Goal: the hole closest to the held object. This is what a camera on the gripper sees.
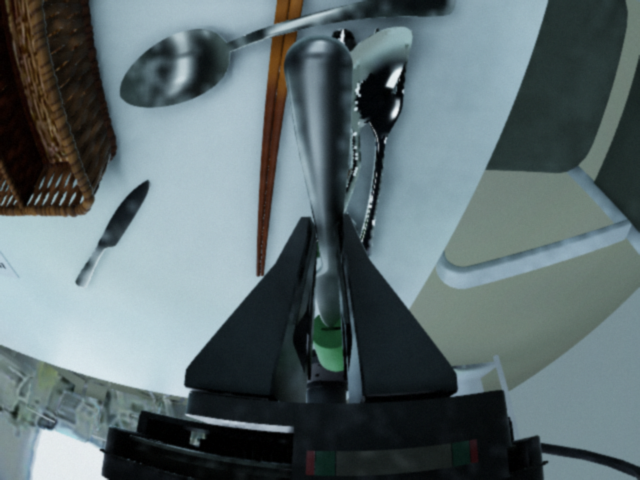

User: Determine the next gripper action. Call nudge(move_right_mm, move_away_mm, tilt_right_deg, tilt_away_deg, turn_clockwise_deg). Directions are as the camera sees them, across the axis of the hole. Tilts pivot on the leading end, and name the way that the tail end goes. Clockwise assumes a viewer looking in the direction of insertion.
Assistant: nudge(0.2, -0.1, -2, 13, 0)
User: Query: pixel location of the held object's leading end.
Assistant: (331, 326)
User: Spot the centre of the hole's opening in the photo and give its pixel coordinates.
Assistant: (331, 328)
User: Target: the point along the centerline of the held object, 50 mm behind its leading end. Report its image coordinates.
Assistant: (329, 306)
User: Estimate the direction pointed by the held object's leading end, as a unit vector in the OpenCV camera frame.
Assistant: [0.06, 0.53, 0.85]
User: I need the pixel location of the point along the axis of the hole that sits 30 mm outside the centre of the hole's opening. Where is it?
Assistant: (327, 309)
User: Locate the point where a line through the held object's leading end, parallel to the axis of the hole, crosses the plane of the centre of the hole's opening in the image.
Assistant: (331, 328)
